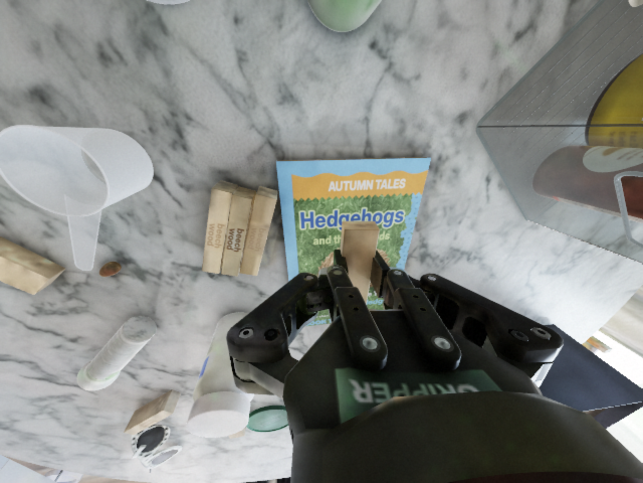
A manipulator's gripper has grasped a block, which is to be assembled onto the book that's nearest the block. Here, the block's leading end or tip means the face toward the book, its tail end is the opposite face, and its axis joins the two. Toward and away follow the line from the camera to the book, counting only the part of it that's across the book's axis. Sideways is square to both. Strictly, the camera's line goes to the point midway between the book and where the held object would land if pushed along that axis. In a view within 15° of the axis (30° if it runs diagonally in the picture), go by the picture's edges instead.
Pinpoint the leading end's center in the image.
[353, 261]
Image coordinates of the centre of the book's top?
[349, 258]
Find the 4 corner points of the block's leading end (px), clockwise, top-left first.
[342, 220], [374, 220], [362, 295], [336, 295]
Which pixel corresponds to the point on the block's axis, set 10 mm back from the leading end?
[355, 268]
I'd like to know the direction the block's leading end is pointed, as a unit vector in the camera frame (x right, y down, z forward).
[-0.01, -0.48, 0.88]
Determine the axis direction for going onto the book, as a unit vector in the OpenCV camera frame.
[-0.15, -0.48, 0.86]
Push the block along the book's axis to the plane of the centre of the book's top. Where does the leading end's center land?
[343, 242]
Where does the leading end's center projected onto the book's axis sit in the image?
[360, 280]
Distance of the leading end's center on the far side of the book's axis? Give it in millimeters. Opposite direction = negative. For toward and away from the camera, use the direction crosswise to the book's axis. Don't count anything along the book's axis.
-22.1
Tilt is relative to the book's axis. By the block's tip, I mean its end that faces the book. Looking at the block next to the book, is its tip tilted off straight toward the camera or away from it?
Its tip is tilted off away from the camera.
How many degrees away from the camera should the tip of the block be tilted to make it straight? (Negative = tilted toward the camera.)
-4°
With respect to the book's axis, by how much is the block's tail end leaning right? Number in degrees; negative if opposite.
-7
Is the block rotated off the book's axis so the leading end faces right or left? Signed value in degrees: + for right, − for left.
7
